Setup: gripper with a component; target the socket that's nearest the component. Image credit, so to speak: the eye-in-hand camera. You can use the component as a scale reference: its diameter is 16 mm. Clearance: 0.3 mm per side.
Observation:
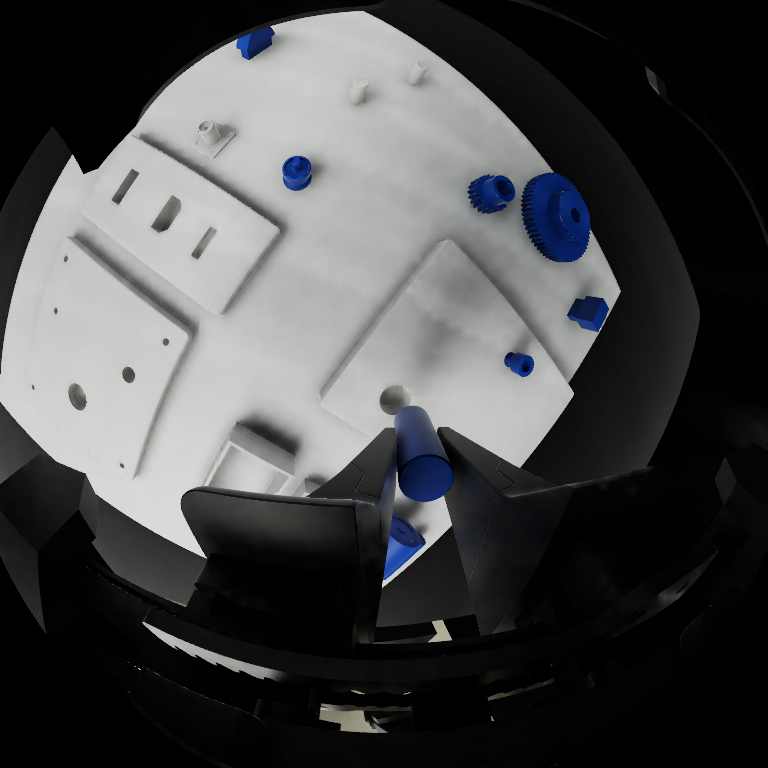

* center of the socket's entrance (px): (395, 400)
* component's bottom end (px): (412, 422)
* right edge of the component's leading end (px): (430, 422)
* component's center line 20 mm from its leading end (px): (416, 440)
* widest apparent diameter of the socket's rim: 33 px
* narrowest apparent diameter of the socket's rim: 29 px
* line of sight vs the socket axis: 28 degrees
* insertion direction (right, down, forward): [-0.25, -0.32, 0.91]
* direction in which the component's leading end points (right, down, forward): [0.01, -0.20, 0.98]
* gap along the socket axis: 25.0 mm
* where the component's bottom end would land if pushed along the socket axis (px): (395, 401)
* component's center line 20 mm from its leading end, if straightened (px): (429, 445)
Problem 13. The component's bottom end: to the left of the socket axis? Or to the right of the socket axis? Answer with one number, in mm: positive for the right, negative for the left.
-0.1
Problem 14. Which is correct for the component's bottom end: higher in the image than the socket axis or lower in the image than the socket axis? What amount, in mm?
0.8 mm lower
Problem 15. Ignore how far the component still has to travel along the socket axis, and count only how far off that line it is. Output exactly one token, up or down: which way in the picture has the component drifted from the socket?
down
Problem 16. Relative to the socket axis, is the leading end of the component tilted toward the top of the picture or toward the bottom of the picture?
down
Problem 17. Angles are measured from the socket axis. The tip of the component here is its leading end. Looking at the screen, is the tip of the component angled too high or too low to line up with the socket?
Too low
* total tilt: 17 degrees
